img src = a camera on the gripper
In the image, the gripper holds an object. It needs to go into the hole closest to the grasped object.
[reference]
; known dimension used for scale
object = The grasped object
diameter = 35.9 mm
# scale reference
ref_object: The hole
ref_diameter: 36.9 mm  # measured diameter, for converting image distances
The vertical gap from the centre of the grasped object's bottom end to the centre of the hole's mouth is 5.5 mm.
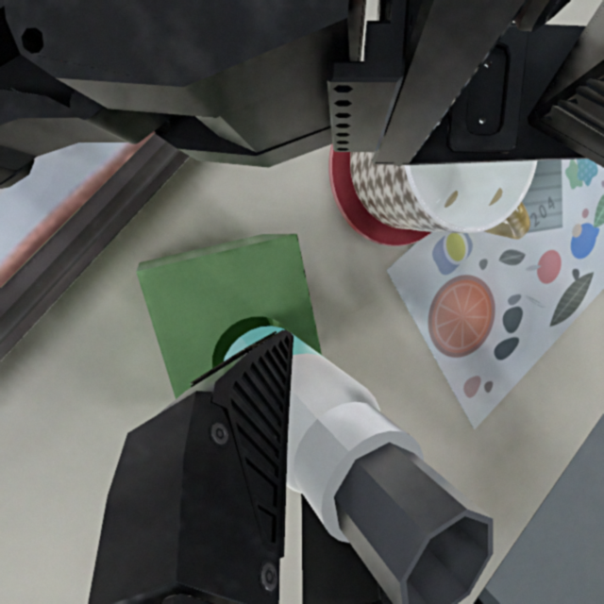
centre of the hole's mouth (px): (256, 359)
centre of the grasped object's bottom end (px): (262, 366)
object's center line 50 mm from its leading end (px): (319, 427)
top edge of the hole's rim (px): (255, 316)
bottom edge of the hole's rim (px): (257, 400)
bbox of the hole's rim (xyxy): [212, 316, 296, 400]
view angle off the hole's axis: 22°
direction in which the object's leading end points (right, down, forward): [-0.44, -0.23, 0.87]
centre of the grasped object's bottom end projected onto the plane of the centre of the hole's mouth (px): (259, 362)

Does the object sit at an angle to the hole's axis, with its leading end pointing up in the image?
yes

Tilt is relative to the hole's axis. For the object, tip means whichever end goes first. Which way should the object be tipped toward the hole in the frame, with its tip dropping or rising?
dropping

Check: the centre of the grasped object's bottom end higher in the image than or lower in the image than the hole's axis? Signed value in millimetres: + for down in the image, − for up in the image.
2

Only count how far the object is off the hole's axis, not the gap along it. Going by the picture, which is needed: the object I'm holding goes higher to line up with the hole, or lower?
higher

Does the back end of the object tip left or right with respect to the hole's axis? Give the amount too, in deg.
right, 5°

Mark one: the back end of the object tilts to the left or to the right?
right
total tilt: 7°
